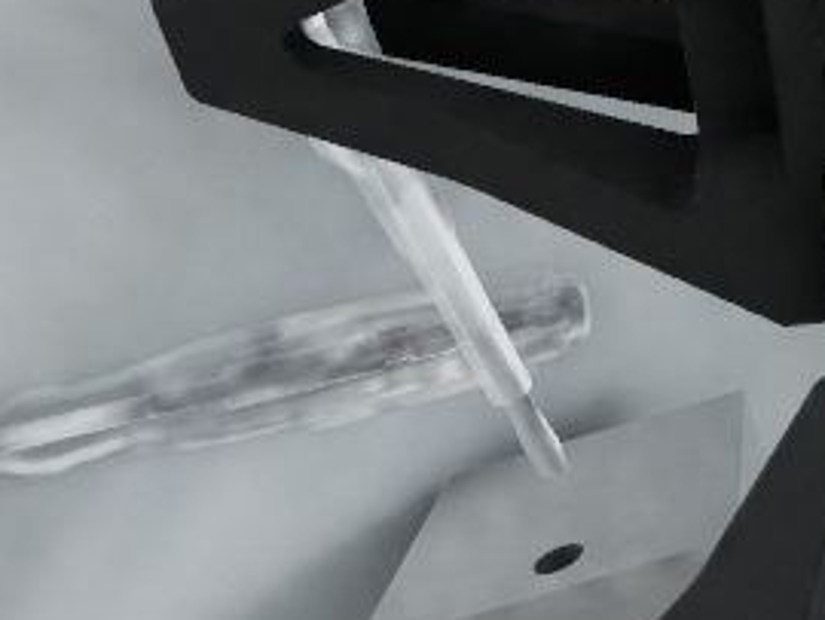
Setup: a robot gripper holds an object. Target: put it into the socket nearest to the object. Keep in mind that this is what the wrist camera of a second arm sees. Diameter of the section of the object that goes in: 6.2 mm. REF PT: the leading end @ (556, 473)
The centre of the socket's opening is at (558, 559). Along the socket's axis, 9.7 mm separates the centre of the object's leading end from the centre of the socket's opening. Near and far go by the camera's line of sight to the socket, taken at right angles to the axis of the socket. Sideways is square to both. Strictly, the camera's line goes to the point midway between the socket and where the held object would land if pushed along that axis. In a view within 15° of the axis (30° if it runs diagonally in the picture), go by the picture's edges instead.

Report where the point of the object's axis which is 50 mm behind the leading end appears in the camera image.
(408, 204)
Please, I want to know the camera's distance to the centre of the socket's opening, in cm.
19.7 cm
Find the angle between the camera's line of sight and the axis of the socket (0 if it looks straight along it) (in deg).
65 degrees
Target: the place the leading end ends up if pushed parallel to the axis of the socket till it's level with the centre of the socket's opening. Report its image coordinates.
(575, 533)
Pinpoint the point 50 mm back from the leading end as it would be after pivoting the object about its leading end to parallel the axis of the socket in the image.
(452, 151)
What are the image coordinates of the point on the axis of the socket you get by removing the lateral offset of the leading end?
(538, 496)
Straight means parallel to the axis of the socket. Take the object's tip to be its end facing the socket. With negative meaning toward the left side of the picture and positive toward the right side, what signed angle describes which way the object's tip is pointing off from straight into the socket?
+8°
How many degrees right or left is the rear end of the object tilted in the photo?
8° left.
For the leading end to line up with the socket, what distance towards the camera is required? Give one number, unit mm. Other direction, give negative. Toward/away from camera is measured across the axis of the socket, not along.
5.6
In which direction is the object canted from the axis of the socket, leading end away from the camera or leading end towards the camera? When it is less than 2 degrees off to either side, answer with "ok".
away
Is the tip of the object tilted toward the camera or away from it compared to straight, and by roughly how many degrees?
Away from the camera, 18°
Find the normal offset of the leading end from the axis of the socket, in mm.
6.5 mm
